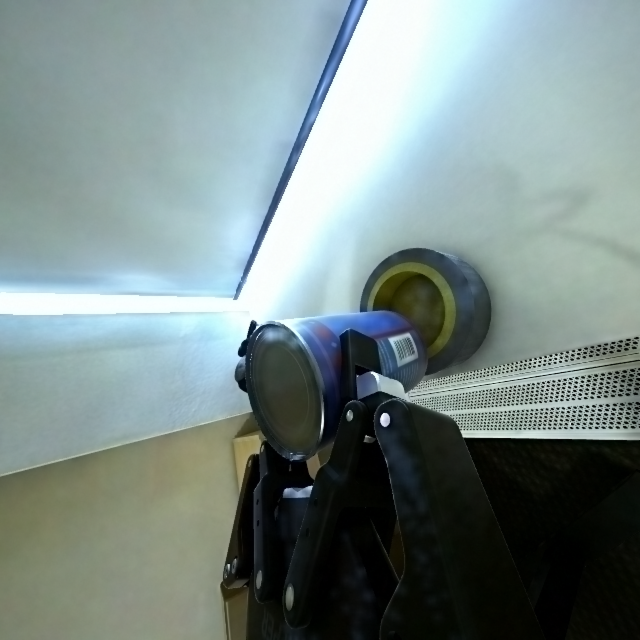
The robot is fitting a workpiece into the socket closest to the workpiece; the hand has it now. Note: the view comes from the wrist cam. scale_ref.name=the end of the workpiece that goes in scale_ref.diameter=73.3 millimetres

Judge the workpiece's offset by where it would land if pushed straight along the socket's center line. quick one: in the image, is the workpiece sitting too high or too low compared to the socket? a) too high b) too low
b
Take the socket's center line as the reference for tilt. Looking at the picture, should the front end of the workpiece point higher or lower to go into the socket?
lower
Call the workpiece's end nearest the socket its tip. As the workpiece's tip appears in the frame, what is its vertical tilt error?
Tip tilted up
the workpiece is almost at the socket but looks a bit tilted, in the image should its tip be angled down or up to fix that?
its tip should be angled down.
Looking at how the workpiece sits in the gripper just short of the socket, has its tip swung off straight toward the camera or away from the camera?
Its tip has swung 9° away from the camera.
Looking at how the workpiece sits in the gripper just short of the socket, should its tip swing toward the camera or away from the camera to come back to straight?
Its tip should swing 9° toward the camera.
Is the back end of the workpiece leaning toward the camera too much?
Yes
